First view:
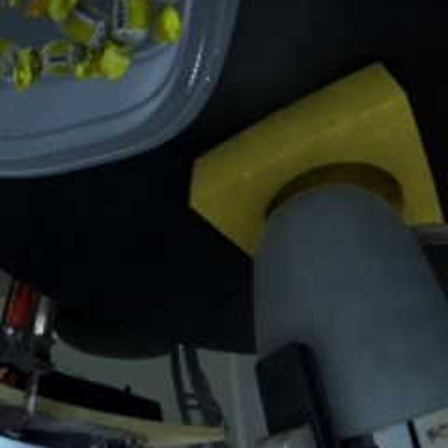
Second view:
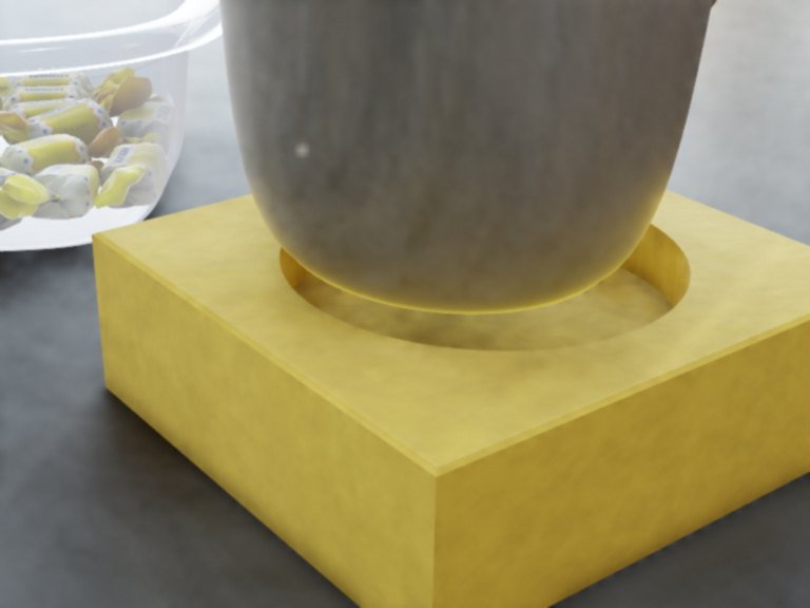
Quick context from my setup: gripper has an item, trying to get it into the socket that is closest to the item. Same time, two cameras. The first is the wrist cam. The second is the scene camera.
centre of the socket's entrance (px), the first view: (336, 218)
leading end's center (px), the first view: (325, 225)
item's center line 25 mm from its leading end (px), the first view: (336, 265)
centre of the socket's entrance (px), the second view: (483, 255)
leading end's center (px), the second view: (448, 236)
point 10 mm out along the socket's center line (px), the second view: (485, 207)
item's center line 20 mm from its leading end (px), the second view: (455, 139)
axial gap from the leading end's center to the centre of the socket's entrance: 4.4 mm
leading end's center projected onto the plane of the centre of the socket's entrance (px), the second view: (447, 257)
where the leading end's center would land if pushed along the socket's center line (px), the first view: (323, 219)

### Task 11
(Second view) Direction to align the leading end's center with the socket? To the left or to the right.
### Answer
right

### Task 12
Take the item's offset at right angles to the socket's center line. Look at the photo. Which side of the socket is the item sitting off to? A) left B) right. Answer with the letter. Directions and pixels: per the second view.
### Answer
A

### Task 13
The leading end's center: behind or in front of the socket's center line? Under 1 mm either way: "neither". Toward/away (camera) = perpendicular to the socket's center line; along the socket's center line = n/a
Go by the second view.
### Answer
in front

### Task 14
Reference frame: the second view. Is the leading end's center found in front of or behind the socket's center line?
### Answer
in front
